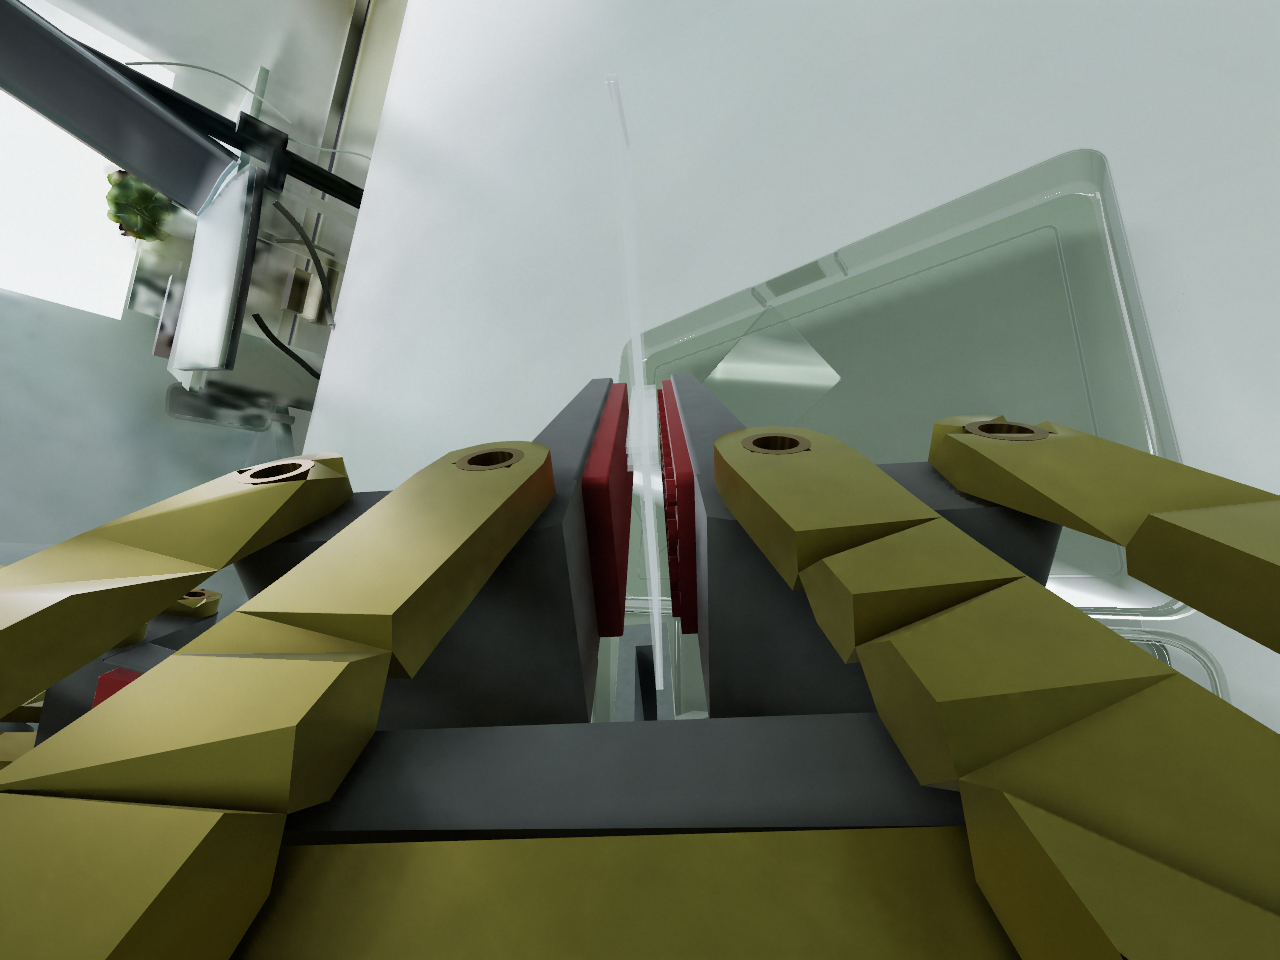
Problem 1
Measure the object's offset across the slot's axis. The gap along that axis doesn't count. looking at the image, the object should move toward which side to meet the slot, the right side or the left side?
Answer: the left side
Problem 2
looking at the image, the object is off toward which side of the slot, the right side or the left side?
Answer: the right side
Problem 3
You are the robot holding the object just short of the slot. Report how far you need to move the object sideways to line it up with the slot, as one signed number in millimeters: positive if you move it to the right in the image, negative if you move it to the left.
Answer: -5.8 mm
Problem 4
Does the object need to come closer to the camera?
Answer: Yes.
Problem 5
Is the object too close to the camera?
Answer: No.
